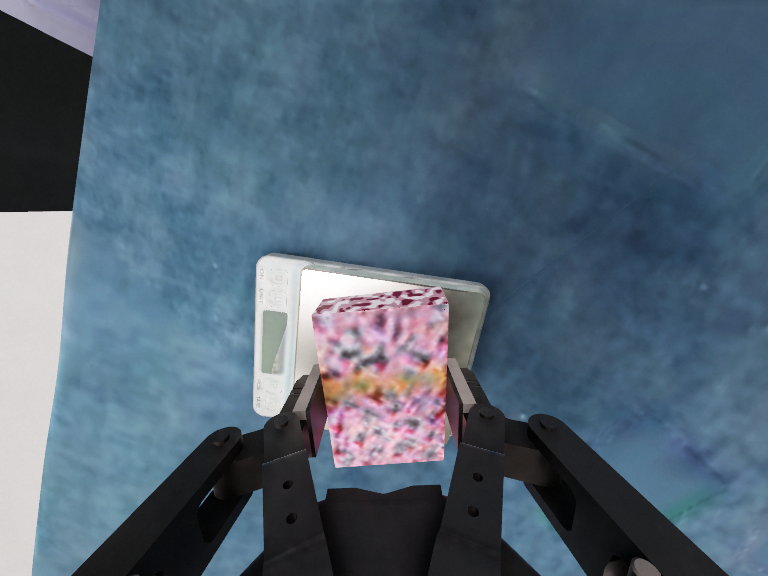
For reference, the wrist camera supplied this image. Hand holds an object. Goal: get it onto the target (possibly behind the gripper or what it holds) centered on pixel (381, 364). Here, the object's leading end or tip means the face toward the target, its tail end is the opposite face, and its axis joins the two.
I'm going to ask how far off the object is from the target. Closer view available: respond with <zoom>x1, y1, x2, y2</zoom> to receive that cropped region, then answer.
<zoom>200, 206, 570, 576</zoom>
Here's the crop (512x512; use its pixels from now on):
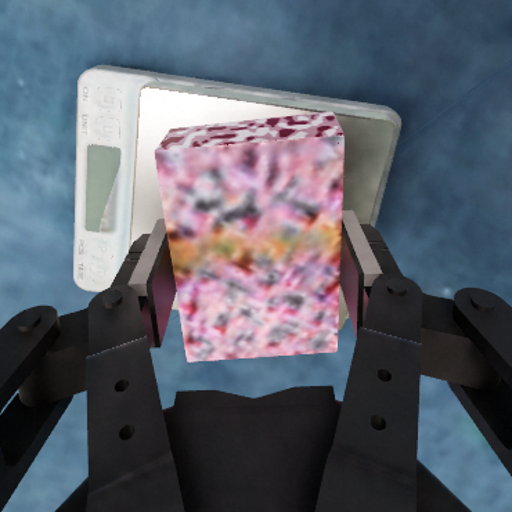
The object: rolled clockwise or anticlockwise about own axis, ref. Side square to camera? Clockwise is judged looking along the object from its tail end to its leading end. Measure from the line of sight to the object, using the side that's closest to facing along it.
Anticlockwise
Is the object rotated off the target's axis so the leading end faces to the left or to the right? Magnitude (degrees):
Left, 1 deg
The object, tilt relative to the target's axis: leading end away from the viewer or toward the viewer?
Toward
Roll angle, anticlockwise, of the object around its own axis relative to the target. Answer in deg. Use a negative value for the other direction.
12
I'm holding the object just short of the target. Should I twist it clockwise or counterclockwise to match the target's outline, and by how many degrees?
Clockwise, 12 degrees.
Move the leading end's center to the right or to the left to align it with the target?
Left
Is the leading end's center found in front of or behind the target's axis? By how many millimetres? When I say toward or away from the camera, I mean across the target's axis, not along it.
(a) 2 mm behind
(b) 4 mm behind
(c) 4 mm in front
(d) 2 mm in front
c
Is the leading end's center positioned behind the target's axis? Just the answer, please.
No
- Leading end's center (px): x=256, y=229
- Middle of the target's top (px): x=250, y=219
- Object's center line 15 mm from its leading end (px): x=256, y=257
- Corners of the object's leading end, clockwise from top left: x=164, y=121, x=332, y=111, x=329, y=314, x=196, y=321
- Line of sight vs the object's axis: 39 deg
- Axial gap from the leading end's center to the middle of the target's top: 13 mm
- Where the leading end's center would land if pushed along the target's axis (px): x=256, y=211
